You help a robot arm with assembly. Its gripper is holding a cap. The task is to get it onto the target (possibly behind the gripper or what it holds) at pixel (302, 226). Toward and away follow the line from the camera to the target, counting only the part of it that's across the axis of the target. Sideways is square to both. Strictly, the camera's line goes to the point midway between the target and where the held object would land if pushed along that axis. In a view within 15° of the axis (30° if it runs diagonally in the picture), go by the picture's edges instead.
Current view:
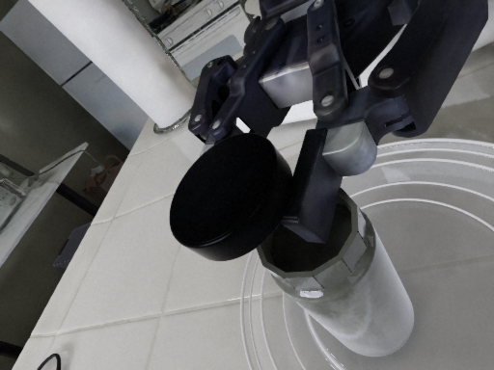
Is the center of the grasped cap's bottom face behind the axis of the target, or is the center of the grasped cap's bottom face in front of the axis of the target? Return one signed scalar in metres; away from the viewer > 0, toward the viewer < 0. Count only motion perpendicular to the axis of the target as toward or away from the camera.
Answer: 0.014

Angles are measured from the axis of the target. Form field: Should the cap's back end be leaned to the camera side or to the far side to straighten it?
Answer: The back end should be leaned 2° to the far side.

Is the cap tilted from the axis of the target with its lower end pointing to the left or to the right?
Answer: right

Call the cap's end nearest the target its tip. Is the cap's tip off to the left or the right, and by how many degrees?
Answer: The right, 5°

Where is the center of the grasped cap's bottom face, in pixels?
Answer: (237, 201)

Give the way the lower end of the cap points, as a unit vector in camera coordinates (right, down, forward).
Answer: [0.57, 0.54, 0.62]

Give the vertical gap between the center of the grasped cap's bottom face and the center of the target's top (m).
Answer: 0.017

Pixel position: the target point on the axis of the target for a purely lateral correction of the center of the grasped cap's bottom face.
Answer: (281, 198)

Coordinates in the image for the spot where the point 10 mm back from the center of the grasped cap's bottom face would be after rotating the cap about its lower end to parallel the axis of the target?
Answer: (221, 184)

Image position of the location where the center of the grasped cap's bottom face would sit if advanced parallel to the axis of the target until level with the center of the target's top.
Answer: (260, 226)
